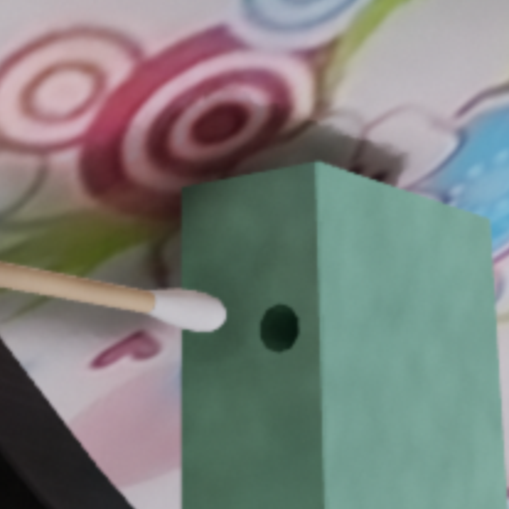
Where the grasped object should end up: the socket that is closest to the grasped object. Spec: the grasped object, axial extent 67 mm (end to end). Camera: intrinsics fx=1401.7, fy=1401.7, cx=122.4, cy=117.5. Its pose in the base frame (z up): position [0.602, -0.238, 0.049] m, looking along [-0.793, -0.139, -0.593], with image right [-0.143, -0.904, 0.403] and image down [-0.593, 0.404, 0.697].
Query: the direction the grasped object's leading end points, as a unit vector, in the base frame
[-0.79, -0.61, 0.00]

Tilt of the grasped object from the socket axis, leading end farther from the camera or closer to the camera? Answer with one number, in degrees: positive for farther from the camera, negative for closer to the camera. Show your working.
Leading end at (220, 315)
30 mm back along its center line: (18, 276)
If it were straight, that would be at (15, 278)
The difference has a component of 2.6 px closer to the camera
At about 7.45 px/mm, that's 2.6 / 7.45 = 0.3 mm
Its tail end leans asin(0.3 / 30) = 1° that way, so its leading end points farther from the camera
So: 1

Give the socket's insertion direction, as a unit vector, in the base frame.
[-0.78, -0.62, 0.00]

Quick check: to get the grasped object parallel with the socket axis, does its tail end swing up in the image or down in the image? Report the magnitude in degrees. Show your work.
Leading end at (220, 315)
30 mm back along its center line: (18, 276)
If it were straight, that would be at (15, 278)
The difference has a component of 1.7 px up in the image
At about 11.1 px/mm, that's 1.7 / 11.1 = 0.2 mm
Its tail end leans asin(0.2 / 30) = 0° that way
So: 0 degrees

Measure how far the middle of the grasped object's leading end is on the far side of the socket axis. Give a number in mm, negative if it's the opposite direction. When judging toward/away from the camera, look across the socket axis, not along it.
2.8

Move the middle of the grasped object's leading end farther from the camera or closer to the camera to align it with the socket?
Closer

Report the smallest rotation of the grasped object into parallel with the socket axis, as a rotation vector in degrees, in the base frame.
[0, 0, 1]

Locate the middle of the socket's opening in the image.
(279, 328)

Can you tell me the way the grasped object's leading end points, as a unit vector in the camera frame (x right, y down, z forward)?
[0.66, 0.22, 0.72]

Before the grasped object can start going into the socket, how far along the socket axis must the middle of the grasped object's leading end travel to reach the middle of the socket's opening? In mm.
6.7 mm

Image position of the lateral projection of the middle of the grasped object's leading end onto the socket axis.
(241, 321)

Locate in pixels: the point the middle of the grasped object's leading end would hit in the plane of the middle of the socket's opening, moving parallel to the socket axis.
(258, 322)
